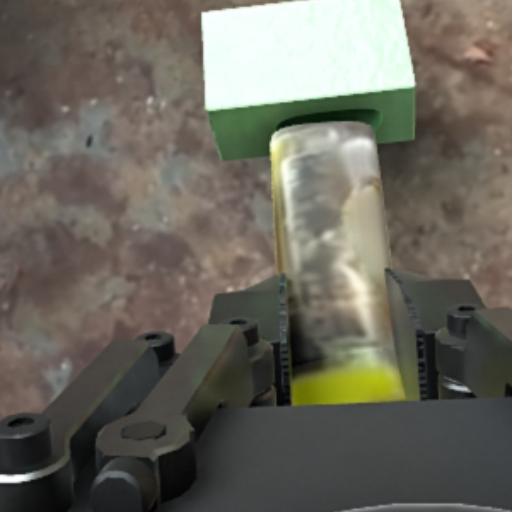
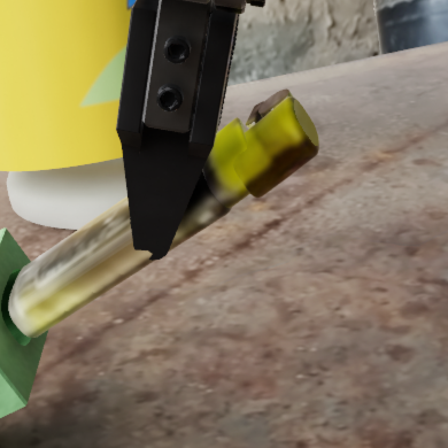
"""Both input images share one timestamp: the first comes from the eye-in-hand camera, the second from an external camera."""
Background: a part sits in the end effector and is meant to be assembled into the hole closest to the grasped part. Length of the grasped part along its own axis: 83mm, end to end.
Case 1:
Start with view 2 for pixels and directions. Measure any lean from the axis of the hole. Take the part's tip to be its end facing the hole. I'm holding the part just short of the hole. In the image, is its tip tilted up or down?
Down
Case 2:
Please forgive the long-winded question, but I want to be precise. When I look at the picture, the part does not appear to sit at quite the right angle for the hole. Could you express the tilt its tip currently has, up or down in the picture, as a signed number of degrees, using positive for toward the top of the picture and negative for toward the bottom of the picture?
-6°
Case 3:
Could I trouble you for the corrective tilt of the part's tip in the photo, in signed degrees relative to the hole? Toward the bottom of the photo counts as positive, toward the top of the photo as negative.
-6°
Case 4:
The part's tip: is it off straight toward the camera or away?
Away, by 3°.
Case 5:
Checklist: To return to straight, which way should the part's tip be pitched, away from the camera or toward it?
The tip should be pitched 3° toward the camera.
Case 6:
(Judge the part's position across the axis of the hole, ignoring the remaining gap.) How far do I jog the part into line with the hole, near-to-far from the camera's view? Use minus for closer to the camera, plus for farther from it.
+2.1 mm
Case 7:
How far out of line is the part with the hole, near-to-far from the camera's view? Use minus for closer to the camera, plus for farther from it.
-2.1 mm
